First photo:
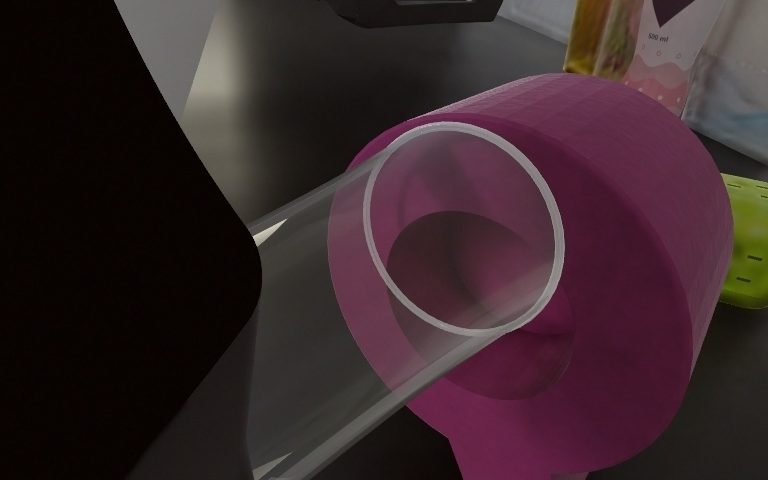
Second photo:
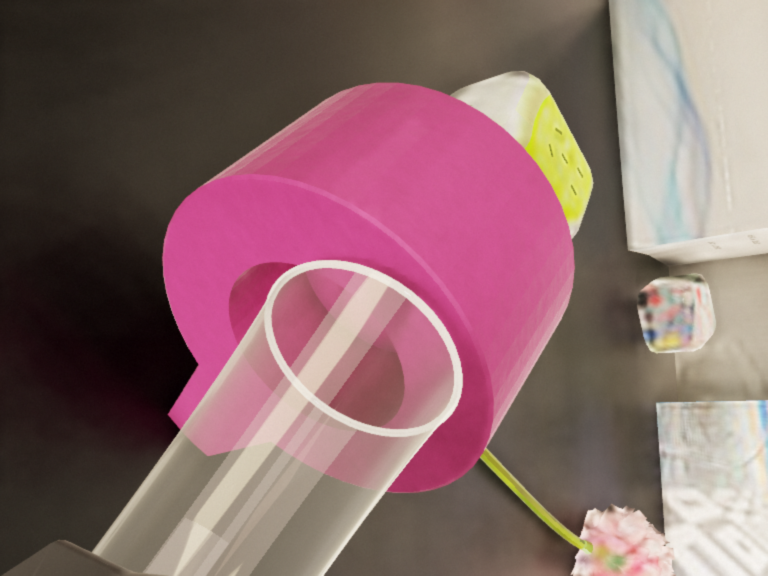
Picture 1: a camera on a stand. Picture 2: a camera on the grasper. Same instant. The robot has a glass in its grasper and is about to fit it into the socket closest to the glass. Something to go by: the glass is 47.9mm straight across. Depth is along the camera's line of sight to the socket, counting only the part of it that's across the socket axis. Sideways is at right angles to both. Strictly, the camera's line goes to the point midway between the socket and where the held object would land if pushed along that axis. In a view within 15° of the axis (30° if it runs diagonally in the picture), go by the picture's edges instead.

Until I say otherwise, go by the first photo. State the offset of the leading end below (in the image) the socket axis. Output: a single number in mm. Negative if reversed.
-15.5
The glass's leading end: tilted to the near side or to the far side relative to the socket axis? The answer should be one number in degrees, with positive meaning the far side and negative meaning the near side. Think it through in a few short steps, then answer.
If it were straight, the glass would be seen about 39° from end-on
It's seen about 34° from end-on
Its tail end leans 39 - 34 = 5° to the near side, so its leading end points to the far side
So: 5
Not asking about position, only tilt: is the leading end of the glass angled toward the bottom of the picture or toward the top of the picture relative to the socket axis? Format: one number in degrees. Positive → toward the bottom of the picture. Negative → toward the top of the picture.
1
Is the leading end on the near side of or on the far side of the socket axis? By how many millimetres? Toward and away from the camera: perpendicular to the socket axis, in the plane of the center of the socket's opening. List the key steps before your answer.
The first photo: leading end at (453, 233), socket at (469, 309)
The second photo: leading end at (360, 351), socket at (312, 351)
Let g be the gap along the axis, d the offset away from the first photo's camera, and s the offset downward in the first photo
s ≈ -15.5 mm
In the first photo it looks -8.9 mm out along the axis: 0.68 g + 0.73 d + 0.06 s = -8.9
In the second photo it looks 7.8 mm across the axis (right is positive): -0.87 d + 0.5 s = 7.8
Solving: g = 7.5 mm, d = -17.9 mm
So: 17.9 mm to the near side
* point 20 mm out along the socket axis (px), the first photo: (424, 352)
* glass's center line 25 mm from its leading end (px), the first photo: (386, 276)
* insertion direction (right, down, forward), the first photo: [0.61, -0.38, 0.70]
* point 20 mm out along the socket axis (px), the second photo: (264, 403)
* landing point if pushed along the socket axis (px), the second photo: (377, 331)
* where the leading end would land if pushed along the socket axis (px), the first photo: (471, 221)
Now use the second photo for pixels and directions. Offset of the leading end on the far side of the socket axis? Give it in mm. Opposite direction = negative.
-22.1
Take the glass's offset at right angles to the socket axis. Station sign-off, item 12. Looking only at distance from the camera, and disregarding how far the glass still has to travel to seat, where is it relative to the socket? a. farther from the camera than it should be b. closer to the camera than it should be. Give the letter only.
b
